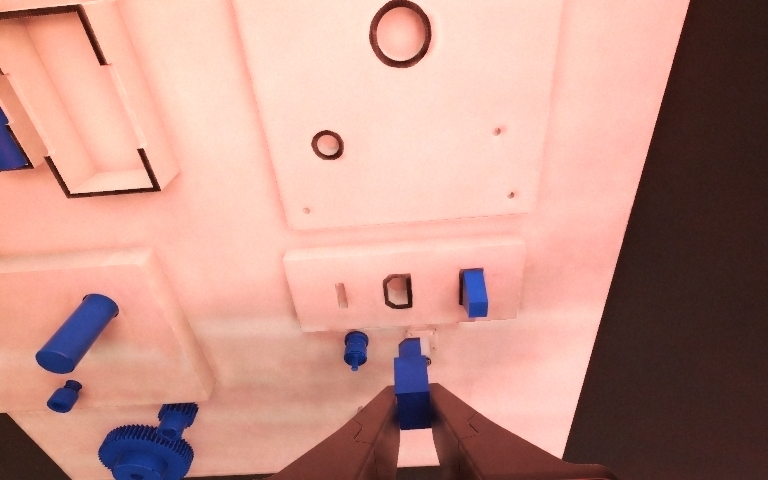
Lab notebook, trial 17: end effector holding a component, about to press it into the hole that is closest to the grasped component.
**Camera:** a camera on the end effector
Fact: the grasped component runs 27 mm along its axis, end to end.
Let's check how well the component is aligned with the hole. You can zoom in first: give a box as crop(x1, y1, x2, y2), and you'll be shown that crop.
crop(310, 260, 530, 480)
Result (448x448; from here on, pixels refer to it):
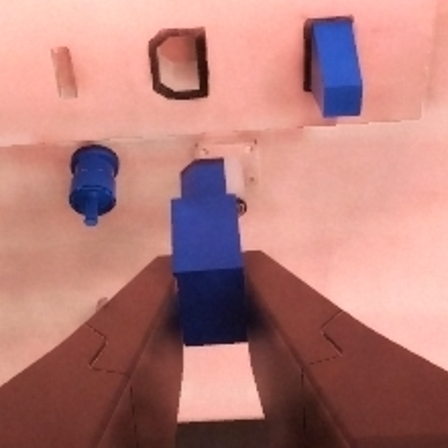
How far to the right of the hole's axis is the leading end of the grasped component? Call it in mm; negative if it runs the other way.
4.3
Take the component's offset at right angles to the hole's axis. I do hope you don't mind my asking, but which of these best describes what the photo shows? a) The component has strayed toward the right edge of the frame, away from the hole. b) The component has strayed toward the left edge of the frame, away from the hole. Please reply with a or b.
a
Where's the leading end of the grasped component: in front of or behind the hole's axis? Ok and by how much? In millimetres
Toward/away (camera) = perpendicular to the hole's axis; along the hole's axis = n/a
6.3 mm in front
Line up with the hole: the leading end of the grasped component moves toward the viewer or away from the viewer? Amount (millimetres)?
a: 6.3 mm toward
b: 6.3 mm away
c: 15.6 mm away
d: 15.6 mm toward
b
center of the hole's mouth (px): (178, 65)
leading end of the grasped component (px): (204, 190)
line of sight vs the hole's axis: 41°
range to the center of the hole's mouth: 21.4 cm
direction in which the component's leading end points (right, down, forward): [0.00, -0.54, 0.84]
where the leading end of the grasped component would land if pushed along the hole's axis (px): (194, 44)
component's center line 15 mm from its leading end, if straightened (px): (209, 253)
